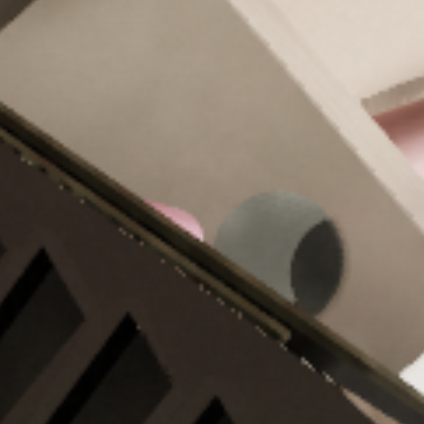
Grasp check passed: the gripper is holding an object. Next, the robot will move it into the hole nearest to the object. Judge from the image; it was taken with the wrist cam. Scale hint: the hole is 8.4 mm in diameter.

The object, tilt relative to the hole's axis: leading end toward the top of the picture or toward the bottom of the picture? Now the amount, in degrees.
Unclear from this view: somewhere between 13° up and 34° down. I'd look again from closer, or from another side.

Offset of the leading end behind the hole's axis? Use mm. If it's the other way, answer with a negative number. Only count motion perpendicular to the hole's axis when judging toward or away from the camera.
5

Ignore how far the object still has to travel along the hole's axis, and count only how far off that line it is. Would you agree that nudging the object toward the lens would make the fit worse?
No

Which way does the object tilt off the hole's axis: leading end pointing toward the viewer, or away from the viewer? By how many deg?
Can't tell exactly from this view: probably between 24° toward and 22° away. A closer look or another angle would help.

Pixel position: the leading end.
[174, 246]

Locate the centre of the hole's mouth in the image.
[276, 259]

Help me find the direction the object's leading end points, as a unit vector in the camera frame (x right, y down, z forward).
[0.34, 0.24, 0.91]

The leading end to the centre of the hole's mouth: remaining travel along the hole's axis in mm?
Hard to tell when looking along the axis: about 0 to 11 mm. A side view would help.

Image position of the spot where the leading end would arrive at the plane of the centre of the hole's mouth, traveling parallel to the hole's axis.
[202, 251]
